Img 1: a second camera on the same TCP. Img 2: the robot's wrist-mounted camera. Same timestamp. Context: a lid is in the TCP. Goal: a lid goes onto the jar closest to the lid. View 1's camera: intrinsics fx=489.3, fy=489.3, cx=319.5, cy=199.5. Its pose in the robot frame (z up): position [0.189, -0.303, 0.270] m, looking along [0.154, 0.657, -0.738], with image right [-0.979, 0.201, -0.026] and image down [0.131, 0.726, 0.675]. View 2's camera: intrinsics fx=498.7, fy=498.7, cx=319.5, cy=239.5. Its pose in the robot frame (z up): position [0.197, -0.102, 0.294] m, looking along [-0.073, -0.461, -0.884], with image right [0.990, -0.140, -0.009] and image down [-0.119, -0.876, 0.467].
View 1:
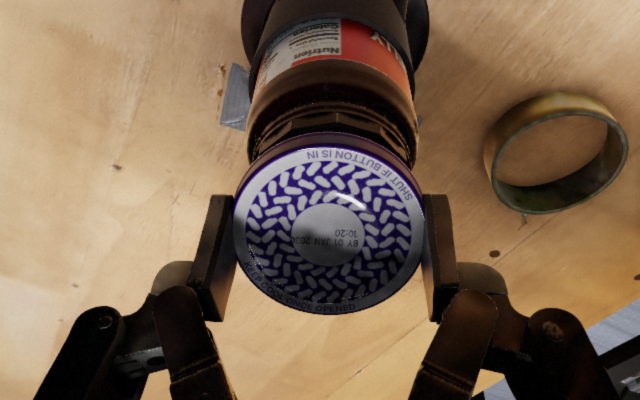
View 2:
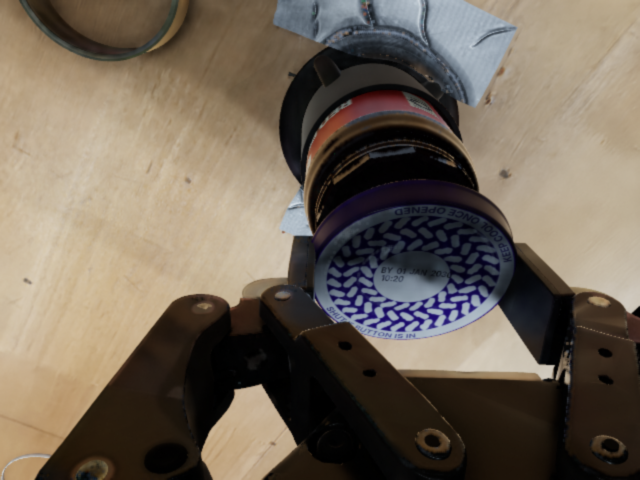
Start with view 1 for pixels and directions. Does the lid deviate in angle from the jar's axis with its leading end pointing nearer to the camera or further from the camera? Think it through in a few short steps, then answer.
Leading end at (328, 223)
10 mm back along its center line: (327, 238)
If it were straight, that would be at (328, 245)
The difference has a component of 5.7 px nearer to the camera
At about 2.1 px/mm, that's 5.7 / 2.1 = 2.7 mm
Its tail end leans asin(2.7 / 10) = 16° that way, so its leading end points further from the camera
=> further

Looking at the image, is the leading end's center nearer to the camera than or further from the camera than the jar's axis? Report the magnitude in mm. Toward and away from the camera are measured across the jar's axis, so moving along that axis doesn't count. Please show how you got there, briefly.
View 1: leading end at (328, 223), jar at (330, 189)
View 2: leading end at (408, 259), jar at (399, 231)
Let g be the gap along the axis, d the offset away from view 1's camera, and s the offset to the right in view 1
s ≈ -0.6 mm
In view 1 it looks 11.5 mm out along the axis: 0.66 g + 0.75 d = 11.5
In view 2 it looks 9.5 mm out along the axis: 0.47 g - 0.82 d - 0.33 s = 9.5
Solving: g = 18.4 mm, d = -0.8 mm
=> nearer, 0.8 mm

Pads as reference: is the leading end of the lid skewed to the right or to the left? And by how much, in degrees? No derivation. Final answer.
0°

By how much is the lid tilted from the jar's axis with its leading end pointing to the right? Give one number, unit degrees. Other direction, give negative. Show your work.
Leading end at (328, 223)
10 mm back along its center line: (327, 238)
If it were straight, that would be at (328, 245)
The difference has a component of 0.5 px to the left
At about 3.08 px/mm, that's 0.5 / 3.08 = 0.2 mm
Its tail end leans asin(0.2 / 10) = 1° that way, so its leading end points to the right
=> 1
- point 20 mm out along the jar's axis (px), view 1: (330, 228)
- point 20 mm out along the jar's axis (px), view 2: (407, 259)
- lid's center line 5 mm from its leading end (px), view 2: (410, 270)
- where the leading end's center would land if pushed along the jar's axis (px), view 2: (400, 233)
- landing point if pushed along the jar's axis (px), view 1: (329, 188)

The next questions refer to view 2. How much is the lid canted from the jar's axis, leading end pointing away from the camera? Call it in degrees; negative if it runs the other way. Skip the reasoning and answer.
-15

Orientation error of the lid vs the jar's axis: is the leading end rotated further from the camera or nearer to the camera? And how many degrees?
nearer, 15°
